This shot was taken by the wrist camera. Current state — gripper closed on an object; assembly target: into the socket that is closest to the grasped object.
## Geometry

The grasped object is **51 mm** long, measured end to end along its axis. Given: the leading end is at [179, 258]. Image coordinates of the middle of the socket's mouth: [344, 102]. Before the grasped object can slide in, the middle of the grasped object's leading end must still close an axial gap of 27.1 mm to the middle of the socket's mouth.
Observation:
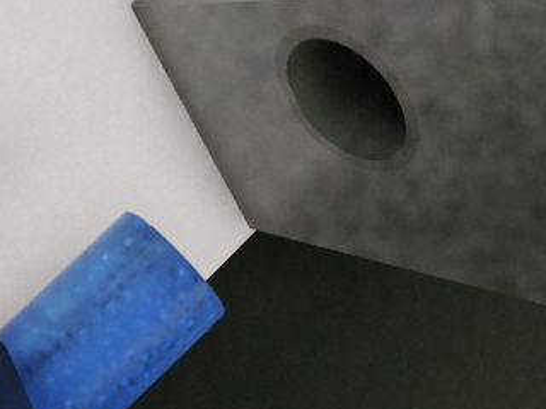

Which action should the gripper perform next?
Tilt the object's rear end 13 deg closer to the camera, pivoting on its leading end. Then guide it straight in.
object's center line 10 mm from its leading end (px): [108, 325]
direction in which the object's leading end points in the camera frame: [0.72, -0.69, 0.09]
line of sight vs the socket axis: 56 deg
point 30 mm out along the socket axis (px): [161, 278]
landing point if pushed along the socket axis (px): [342, 100]
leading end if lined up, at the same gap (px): [180, 260]
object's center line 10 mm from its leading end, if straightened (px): [111, 323]
